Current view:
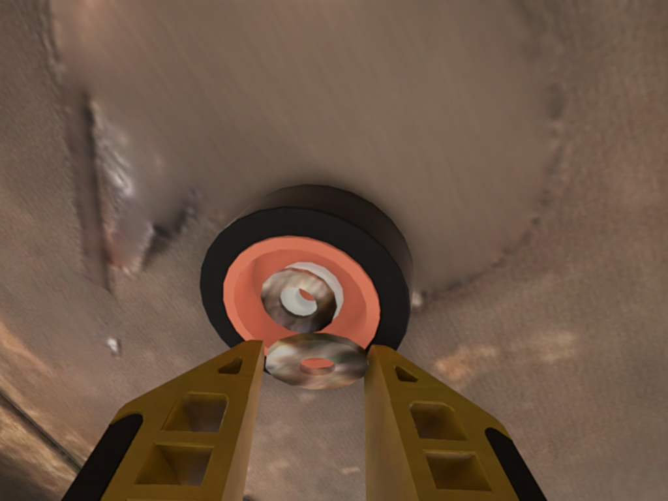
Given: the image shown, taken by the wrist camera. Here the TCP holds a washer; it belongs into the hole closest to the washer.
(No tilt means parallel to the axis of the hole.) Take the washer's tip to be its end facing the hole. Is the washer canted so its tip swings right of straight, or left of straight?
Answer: Left
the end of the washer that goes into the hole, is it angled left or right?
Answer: left
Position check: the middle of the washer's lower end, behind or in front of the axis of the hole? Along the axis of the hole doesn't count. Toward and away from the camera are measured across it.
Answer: behind
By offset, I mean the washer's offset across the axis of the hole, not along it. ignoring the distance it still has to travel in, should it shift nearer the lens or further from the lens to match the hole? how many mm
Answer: nearer the lens, 4.3 mm
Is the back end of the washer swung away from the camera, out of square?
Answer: Yes
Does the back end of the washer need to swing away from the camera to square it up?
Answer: No
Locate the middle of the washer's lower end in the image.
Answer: (317, 359)
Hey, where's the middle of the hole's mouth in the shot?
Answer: (297, 309)
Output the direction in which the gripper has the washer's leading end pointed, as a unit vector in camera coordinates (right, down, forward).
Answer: [0.00, -0.71, 0.70]
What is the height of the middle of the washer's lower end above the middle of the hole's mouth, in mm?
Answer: 11.9 mm
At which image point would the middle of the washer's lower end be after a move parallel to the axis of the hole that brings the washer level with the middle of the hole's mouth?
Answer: (327, 333)
